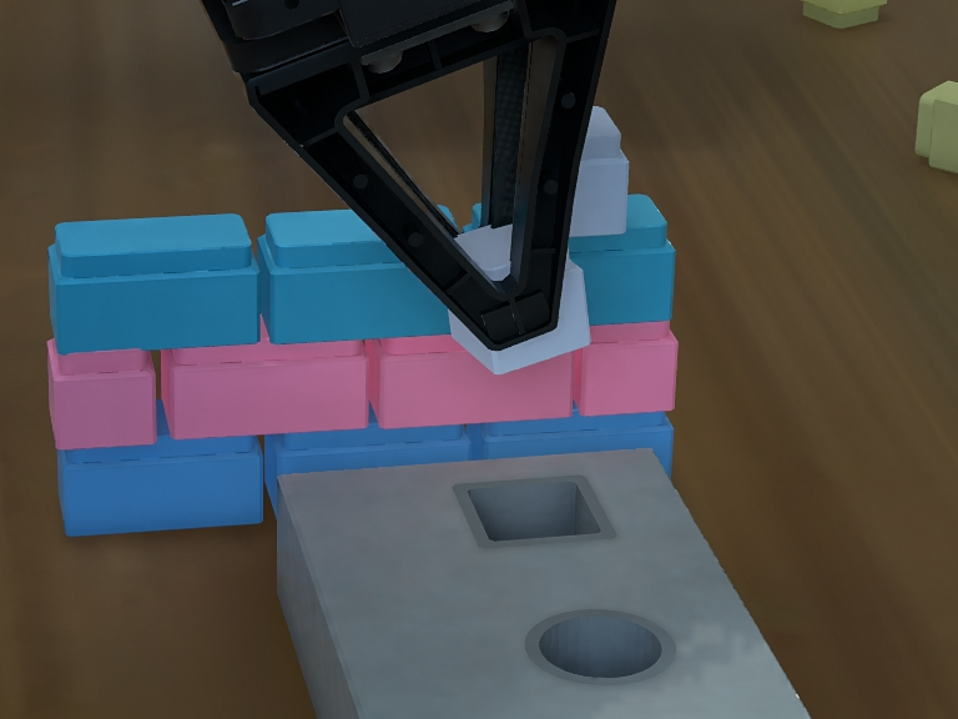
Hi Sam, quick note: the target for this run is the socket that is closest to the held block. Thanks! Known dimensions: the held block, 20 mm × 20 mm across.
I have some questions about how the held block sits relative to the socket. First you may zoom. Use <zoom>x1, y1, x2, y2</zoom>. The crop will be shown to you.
<zoom>250, 160, 730, 640</zoom>
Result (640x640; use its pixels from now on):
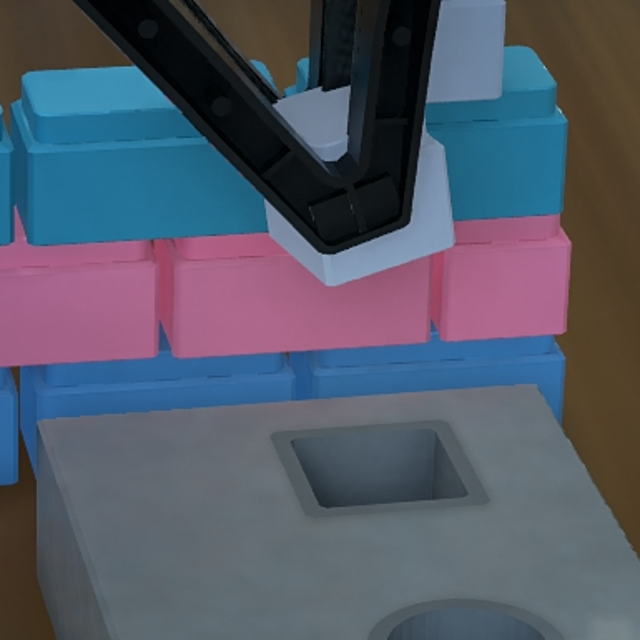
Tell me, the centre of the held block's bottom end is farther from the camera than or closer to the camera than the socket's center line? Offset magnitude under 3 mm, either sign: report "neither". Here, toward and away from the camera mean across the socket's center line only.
Farther
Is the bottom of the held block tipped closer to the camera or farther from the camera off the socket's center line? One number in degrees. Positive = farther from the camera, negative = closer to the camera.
3
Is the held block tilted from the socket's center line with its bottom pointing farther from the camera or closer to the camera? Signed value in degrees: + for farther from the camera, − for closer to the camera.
3
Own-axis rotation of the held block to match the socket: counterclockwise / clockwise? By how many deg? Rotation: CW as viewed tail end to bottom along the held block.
13° clockwise
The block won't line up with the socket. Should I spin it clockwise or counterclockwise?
Spin it 13° clockwise.
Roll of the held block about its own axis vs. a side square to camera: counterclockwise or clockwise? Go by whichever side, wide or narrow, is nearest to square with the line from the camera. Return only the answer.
Counterclockwise
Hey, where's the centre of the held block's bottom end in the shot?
(361,240)
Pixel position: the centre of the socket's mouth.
(378,467)
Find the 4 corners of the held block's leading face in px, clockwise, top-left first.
(267,235), (393,194), (458,246), (329,289)
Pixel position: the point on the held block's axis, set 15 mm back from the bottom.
(349,145)
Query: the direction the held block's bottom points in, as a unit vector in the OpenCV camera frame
[0.12, 0.88, 0.46]
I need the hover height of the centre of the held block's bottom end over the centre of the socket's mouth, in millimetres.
32
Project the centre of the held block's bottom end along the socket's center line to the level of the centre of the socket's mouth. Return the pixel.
(354,446)
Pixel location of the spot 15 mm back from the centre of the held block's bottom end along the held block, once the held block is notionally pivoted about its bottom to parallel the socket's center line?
(365,142)
